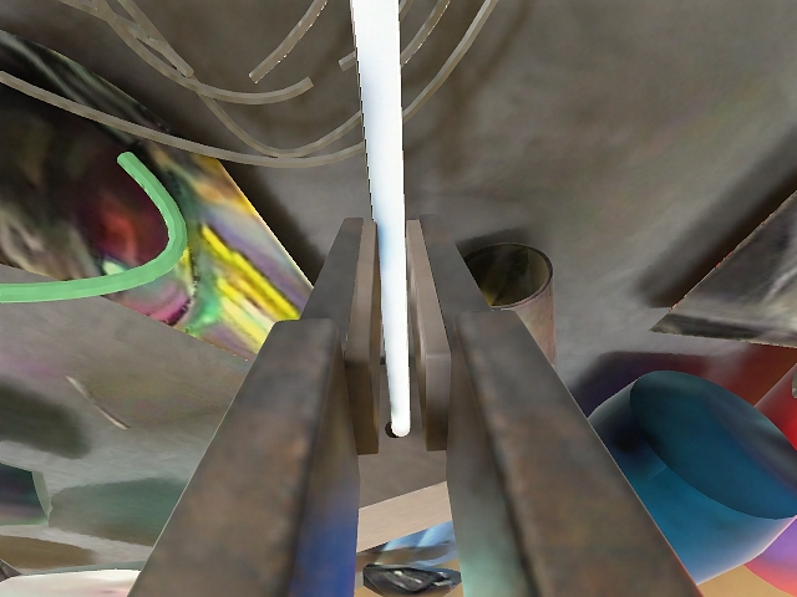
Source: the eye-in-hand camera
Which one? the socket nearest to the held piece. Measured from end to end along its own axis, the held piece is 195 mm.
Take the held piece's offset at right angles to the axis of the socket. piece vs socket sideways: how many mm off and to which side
3 mm, right
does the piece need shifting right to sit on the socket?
no
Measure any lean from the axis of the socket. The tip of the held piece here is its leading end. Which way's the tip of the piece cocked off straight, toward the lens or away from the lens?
Away
